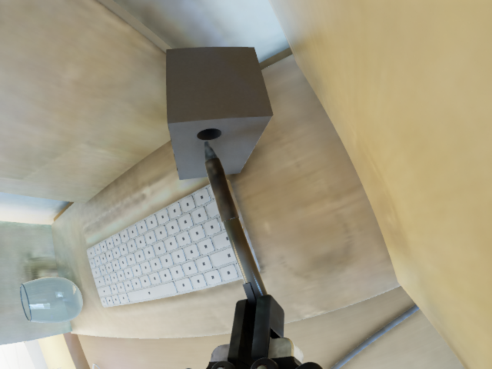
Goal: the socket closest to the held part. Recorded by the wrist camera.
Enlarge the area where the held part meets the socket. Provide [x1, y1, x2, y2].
[150, 110, 250, 210]
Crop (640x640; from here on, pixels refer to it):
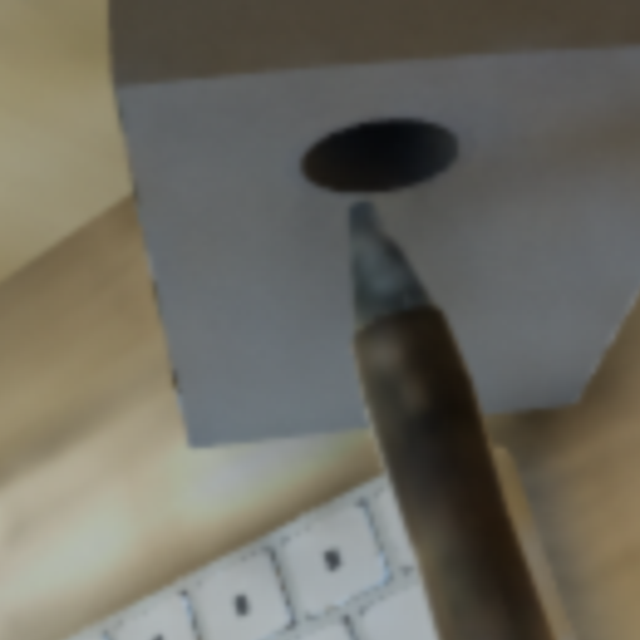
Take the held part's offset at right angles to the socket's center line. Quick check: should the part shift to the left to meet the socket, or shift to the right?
It should shift to the right.
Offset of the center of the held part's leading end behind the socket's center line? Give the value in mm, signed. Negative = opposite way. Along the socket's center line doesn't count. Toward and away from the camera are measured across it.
5.4
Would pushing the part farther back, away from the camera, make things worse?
Yes
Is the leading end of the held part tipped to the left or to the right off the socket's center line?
left
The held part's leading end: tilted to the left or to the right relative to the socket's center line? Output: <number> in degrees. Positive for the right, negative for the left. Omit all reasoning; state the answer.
-9
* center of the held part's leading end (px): (359, 205)
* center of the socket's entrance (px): (380, 157)
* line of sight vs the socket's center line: 64 deg
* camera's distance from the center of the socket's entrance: 14.5 cm
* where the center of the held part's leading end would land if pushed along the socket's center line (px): (357, 186)
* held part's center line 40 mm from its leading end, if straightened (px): (418, 612)
